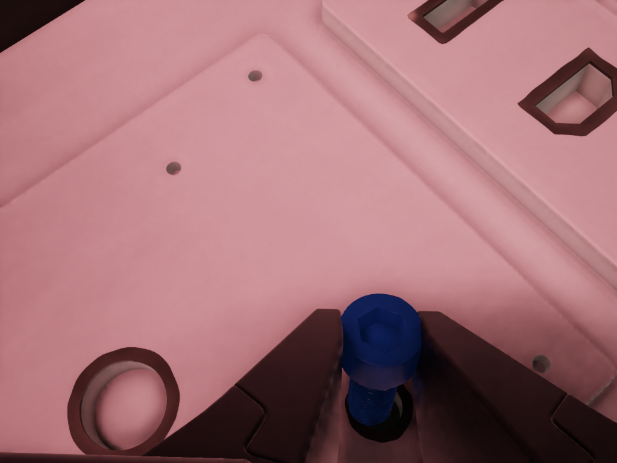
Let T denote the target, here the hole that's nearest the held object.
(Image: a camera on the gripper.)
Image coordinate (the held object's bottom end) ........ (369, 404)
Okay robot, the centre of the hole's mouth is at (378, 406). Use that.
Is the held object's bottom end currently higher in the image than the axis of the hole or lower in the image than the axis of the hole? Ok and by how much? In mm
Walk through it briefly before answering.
Leading end at (369, 404), hole at (378, 406)
Gap along the axis ≈ 2.2 mm
Pushed straight in, it lands at (369, 406)
Its miss has a component of 0.2 px toward the top of the picture
Scale that way ≈ 5.43 px/mm
Offset = 0.2 / 5.43 = 0.0 mm
=> 0.0 mm

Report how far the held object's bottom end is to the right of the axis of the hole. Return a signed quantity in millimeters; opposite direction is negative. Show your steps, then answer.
Leading end at (369, 404), hole at (378, 406)
Gap along the axis ≈ 2.2 mm
Pushed straight in, it lands at (369, 406)
Its miss has a component of 9.9 px to the left
Scale that way ≈ 5.35 px/mm
Offset = 9.9 / 5.35 = 1.9 mm
=> -1.9

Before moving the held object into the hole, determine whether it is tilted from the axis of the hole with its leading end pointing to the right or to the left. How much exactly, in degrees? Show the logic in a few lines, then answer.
Leading end at (369, 404)
20 mm back along its center line: (377, 354)
If it were straight, that would be at (370, 381)
The difference has a component of 8.2 px to the right
At about 6.29 px/mm, that's 8.2 / 6.29 = 1.3 mm
Its top leans asin(1.3 / 20) = 4° that way, so its leading end points to the left
=> Left, 4°

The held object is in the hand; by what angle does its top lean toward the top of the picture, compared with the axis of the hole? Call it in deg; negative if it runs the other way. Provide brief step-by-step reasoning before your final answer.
Leading end at (369, 404)
20 mm back along its center line: (377, 354)
If it were straight, that would be at (370, 381)
The difference has a component of 28.1 px toward the top of the picture
At about 6.24 px/mm, that's 28.1 / 6.24 = 4.5 mm
Its top leans asin(4.5 / 20) = 13° that way, so its leading end points toward the bottom of the picture
=> +13

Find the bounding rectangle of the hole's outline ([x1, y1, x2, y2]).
[355, 382, 402, 430]

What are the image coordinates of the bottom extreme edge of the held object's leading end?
(370, 426)

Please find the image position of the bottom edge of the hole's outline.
(380, 430)

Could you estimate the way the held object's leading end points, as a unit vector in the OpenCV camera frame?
[0.00, 0.61, 0.79]

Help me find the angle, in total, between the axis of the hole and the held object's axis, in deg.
14°
